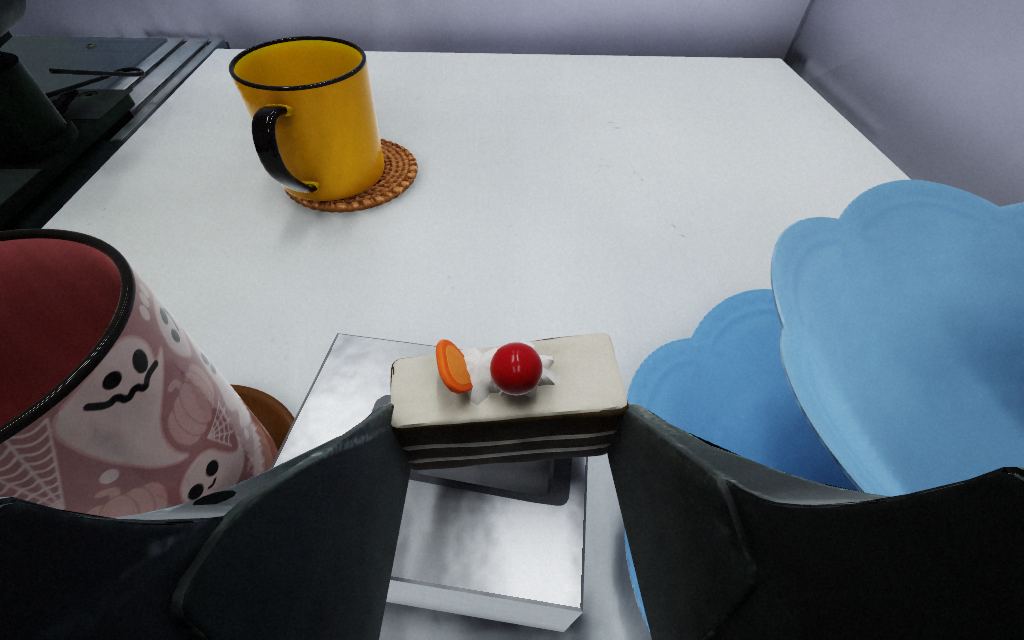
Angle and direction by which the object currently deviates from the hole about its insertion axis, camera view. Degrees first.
14° counterclockwise

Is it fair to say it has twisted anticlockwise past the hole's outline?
Yes

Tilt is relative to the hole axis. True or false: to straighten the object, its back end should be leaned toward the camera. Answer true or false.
false

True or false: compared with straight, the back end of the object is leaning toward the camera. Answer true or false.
true

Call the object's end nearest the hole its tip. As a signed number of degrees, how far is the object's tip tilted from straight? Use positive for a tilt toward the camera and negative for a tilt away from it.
-4°

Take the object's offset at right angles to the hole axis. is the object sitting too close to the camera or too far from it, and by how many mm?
too close to the camera, 6 mm

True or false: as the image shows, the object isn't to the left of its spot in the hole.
True
